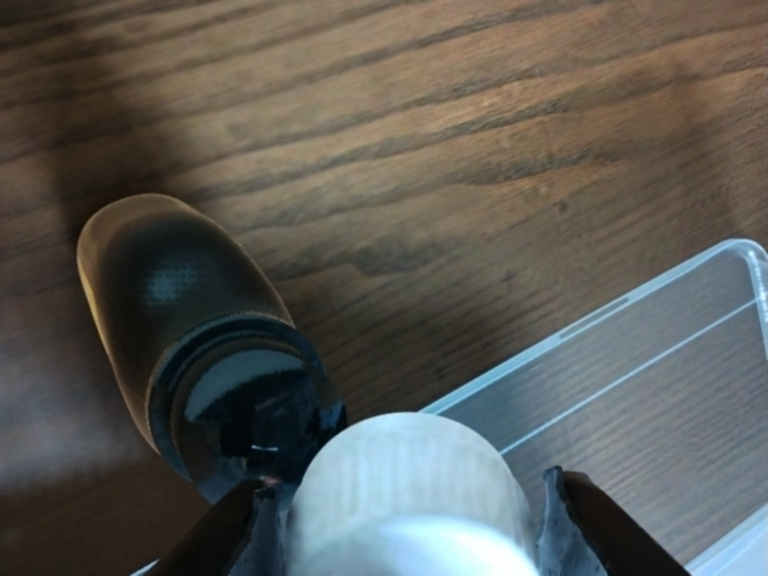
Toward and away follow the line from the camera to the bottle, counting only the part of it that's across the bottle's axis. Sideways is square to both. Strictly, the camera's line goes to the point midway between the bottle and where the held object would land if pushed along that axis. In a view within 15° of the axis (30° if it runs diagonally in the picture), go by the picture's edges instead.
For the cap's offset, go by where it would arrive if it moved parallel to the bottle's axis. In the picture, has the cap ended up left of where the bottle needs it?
No
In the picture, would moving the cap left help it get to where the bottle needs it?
Yes
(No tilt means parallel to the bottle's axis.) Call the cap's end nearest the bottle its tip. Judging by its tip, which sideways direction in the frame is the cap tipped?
Right
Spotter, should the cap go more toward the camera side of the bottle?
Yes
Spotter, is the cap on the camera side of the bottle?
No
